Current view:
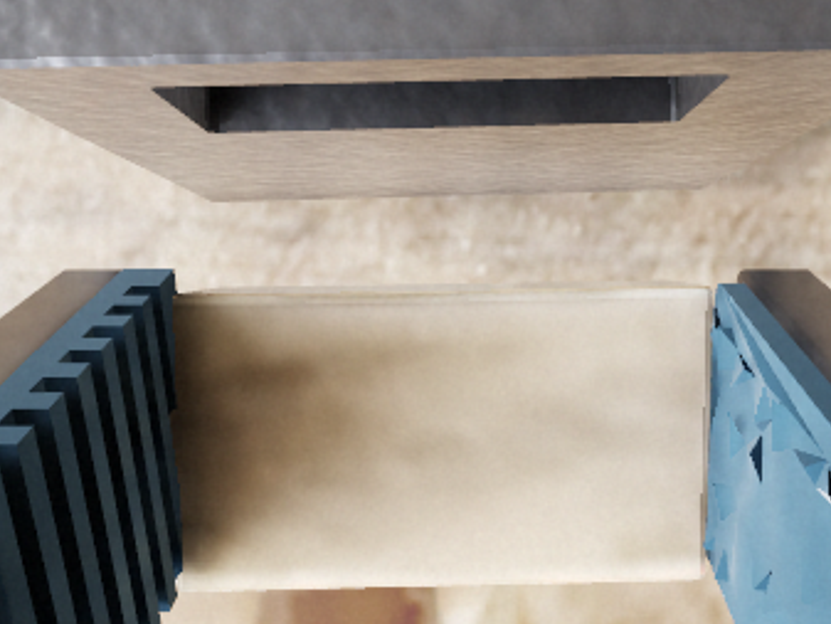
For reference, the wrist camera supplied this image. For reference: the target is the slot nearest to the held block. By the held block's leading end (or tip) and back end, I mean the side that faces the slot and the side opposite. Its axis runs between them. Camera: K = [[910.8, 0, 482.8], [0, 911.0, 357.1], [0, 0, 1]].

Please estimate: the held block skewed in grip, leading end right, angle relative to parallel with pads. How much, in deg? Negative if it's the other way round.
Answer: -1
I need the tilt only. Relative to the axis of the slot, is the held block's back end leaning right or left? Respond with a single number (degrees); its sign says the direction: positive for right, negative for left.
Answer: 0
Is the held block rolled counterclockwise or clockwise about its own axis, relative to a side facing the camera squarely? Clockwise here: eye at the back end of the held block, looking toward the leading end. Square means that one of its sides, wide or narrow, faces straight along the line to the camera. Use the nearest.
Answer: counterclockwise
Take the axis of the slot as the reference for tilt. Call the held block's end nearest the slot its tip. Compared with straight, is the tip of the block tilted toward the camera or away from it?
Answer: The tip is tilted 5° toward the camera.
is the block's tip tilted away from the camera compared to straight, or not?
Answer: no
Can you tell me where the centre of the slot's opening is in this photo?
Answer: [444, 106]
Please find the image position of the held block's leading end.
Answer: [441, 284]
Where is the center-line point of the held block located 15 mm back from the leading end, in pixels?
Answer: [446, 454]
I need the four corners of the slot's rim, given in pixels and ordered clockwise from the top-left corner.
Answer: [147, 87], [732, 74], [679, 122], [208, 133]
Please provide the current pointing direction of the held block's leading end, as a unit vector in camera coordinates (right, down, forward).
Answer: [-0.02, -0.99, -0.12]
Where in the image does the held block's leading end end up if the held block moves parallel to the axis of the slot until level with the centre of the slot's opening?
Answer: [435, 98]
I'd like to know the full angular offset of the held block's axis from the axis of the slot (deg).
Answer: 5
